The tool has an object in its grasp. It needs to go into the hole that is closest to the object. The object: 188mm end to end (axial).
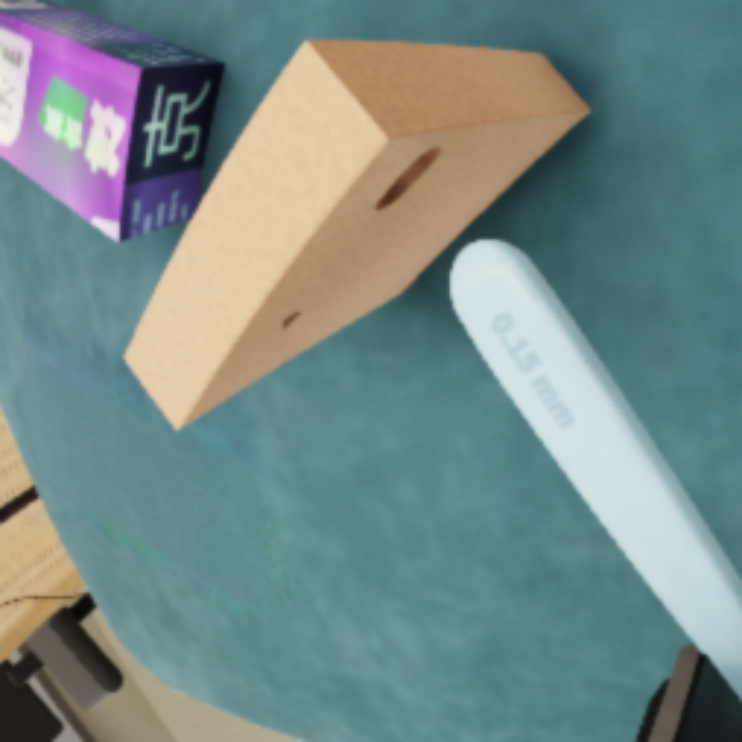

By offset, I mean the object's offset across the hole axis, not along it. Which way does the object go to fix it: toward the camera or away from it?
Away from the camera, 7 mm.
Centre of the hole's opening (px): (408, 178)
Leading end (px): (467, 246)
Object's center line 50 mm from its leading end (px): (638, 508)
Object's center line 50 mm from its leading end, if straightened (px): (668, 486)
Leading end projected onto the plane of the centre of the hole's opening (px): (402, 168)
